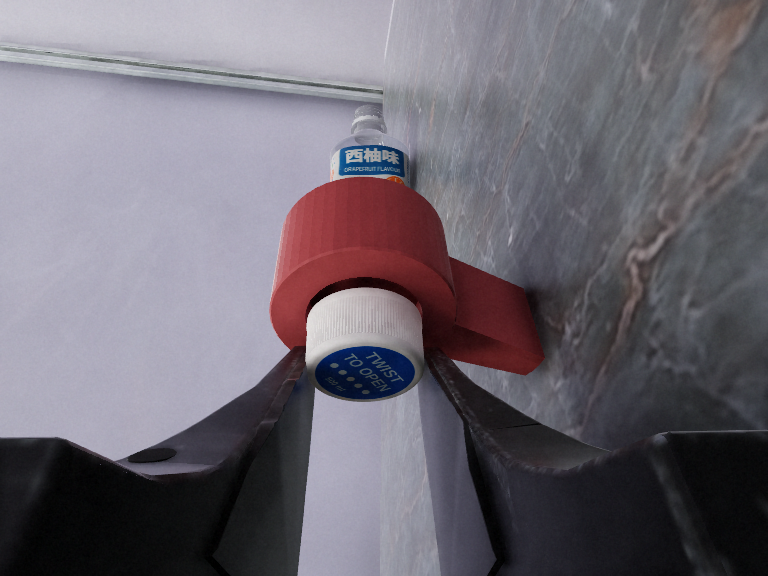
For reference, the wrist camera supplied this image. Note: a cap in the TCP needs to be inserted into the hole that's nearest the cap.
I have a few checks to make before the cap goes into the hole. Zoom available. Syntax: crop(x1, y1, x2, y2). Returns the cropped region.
crop(220, 220, 440, 440)
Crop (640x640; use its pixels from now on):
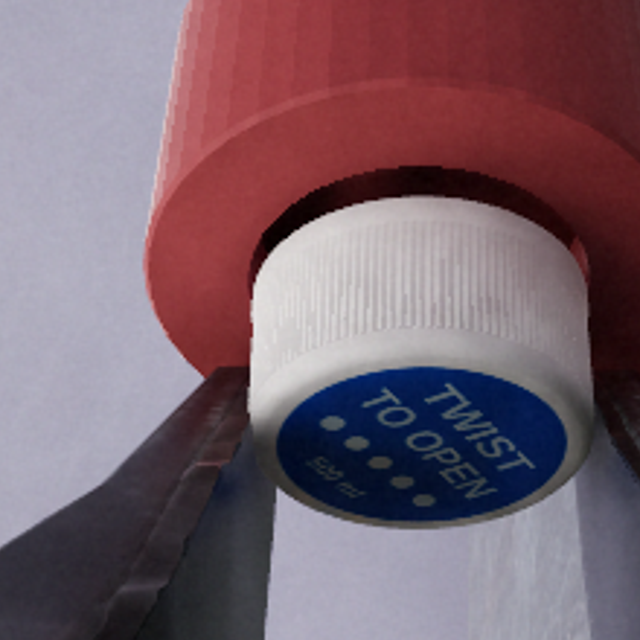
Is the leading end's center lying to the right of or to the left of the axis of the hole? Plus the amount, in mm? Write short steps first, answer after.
Leading end at (420, 304), hole at (419, 288)
Gap along the axis ≈ 2.0 mm
Pushed straight in, it lands at (420, 287)
Its miss has a component of 1.1 px to the right
Scale that way ≈ 10.72 px/mm
Offset = 1.1 / 10.72 = 0.1 mm
Answer: right, 0.1 mm
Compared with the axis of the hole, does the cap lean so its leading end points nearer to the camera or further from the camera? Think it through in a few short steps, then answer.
If it were straight, the cap would be seen about 49° from end-on
It's seen about 53° from end-on
Its tail end leans 53 - 49 = 4° further from the camera, so its leading end points nearer to the camera
Answer: nearer
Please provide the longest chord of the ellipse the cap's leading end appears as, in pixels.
333 px
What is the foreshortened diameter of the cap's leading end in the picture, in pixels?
201 px
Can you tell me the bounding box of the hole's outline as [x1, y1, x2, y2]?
[248, 167, 589, 392]
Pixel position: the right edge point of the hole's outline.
(589, 286)
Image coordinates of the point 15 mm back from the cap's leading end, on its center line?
(422, 443)
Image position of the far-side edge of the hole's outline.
(420, 392)
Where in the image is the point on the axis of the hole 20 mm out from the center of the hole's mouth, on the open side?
(421, 467)
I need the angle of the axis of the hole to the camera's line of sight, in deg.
49°
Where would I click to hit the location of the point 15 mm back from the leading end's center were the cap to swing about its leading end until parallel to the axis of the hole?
(422, 437)
